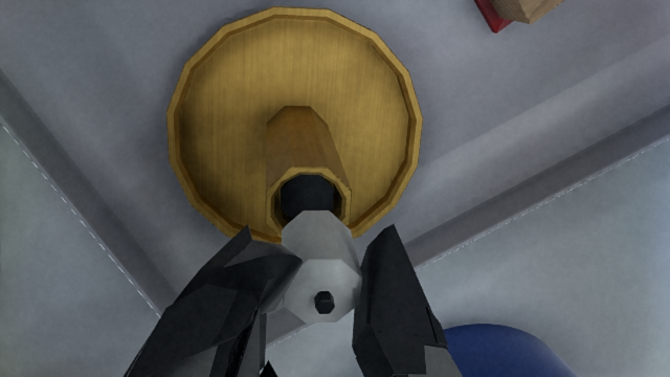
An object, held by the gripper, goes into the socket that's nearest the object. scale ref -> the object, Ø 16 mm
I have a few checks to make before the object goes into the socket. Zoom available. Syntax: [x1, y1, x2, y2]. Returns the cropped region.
[210, 160, 420, 370]
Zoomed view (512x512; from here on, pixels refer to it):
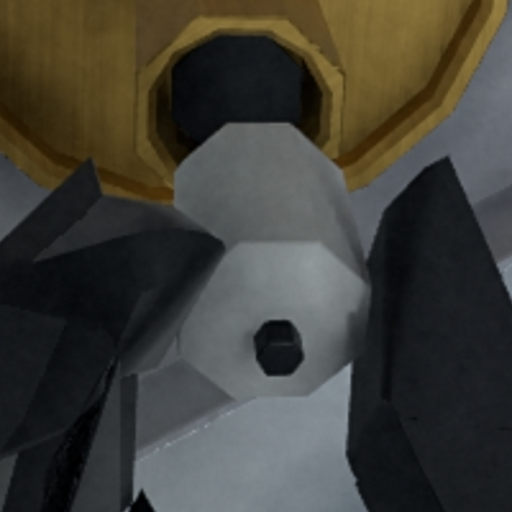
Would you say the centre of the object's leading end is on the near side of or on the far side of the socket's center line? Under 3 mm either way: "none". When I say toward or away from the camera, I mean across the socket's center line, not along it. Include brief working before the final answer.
Leading end at (255, 185), socket at (239, 115)
Gap along the axis ≈ 17.5 mm
Pushed straight in, it lands at (243, 114)
Its miss has a component of 0.5 px to the near side
Scale that way ≈ 8.36 px/mm
Offset = 0.5 / 8.36 = 0.1 mm
=> none
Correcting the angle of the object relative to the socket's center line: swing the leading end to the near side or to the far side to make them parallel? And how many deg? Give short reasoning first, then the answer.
Leading end at (255, 185)
20 mm back along its center line: (272, 308)
If it were straight, that would be at (273, 290)
The difference has a component of 17.6 px to the far side
At about 10.22 px/mm, that's 17.6 / 10.22 = 1.7 mm
Its back end leans asin(1.7 / 20) = 5° that way, so its leading end points to the near side
=> 5° to the far side
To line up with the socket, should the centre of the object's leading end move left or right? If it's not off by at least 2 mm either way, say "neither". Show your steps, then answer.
Leading end at (255, 185), socket at (239, 115)
Gap along the axis ≈ 17.5 mm
Pushed straight in, it lands at (243, 114)
Its miss has a component of 3.3 px right
Scale that way ≈ 9.14 px/mm
Offset = 3.3 / 9.14 = 0.4 mm
=> neither
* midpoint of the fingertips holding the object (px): (269, 198)
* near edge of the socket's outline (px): (226, 33)
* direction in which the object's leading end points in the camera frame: [-0.11, -0.45, 0.89]
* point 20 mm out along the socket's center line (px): (253, 198)
